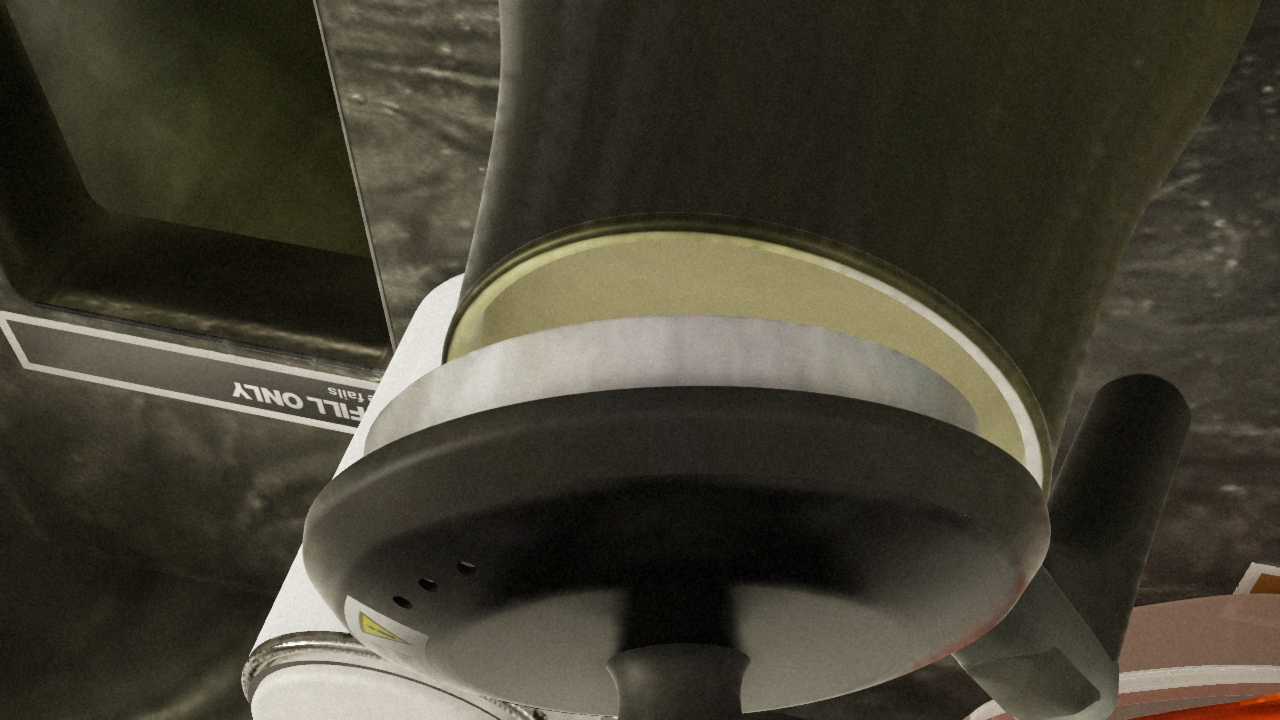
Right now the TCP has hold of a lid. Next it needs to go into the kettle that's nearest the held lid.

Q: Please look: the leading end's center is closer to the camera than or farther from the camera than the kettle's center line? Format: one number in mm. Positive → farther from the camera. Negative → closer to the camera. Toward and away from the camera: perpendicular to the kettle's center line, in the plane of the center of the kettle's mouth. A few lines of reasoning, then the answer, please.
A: Leading end at [671, 466], kettle at [730, 454]
Gap along the axis ≈ 17.3 mm
Pushed straight in, it lands at [704, 355]
Its miss has a component of 87.9 px closer to the camera
Scale that way ≈ 4.87 px/mm
Offset = 87.9 / 4.87 = 18.0 mm
Final answer: -18.0

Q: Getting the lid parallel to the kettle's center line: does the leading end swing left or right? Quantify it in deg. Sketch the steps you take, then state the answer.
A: Leading end at [671, 466]
20 mm back along its center line: [677, 638]
If it were straight, that would be at [627, 616]
The difference has a component of 54.0 px right
At about 9.47 px/mm, that's 54.0 / 9.47 = 5.7 mm
Its back end leans asin(5.7 / 20) = 17° that way, so its leading end points left
Final answer: 17° right

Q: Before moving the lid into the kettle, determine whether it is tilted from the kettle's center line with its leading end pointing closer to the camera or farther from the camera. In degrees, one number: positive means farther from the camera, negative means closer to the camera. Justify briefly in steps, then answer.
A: If it were straight, the lid would be seen about 55° from end-on
It's seen about 66° from end-on
Its back end leans 66 - 55 = 11° farther from the camera, so its leading end points closer to the camera
Final answer: -11
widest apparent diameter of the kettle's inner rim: 581 px
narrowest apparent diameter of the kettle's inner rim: 344 px
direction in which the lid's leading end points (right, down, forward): [-0.02, -0.88, 0.48]
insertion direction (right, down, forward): [0.25, -0.73, 0.63]
